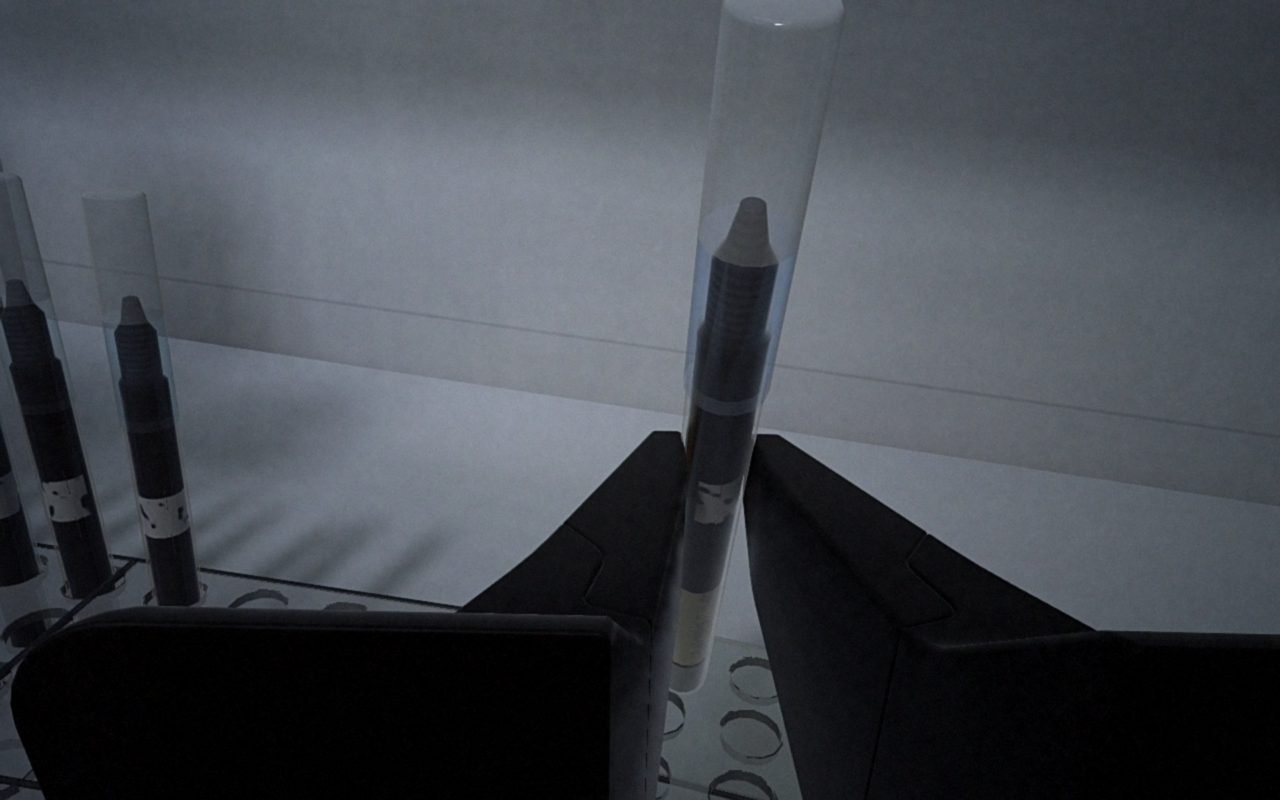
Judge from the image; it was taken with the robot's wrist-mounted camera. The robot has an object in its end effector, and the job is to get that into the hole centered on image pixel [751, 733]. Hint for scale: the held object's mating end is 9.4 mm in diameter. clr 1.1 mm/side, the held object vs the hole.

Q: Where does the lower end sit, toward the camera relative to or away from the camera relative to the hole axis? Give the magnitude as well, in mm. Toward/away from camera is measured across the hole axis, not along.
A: away, 7.0 mm
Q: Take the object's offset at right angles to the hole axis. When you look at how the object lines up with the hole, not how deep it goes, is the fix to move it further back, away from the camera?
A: No
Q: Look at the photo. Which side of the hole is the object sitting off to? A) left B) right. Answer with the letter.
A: A
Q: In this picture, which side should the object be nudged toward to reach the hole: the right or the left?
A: It should be nudged toward the right.
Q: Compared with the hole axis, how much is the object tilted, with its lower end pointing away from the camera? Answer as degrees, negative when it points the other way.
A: 25
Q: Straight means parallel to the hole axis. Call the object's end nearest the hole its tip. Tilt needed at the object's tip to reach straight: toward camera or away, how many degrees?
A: Toward, 25°
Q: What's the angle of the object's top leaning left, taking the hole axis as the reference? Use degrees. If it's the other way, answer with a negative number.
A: -2
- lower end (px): [682, 671]
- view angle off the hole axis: 45°
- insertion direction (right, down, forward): [-0.07, 0.91, 0.40]
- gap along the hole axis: 5.3 mm
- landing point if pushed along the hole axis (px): [680, 692]
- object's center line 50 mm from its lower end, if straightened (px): [709, 450]
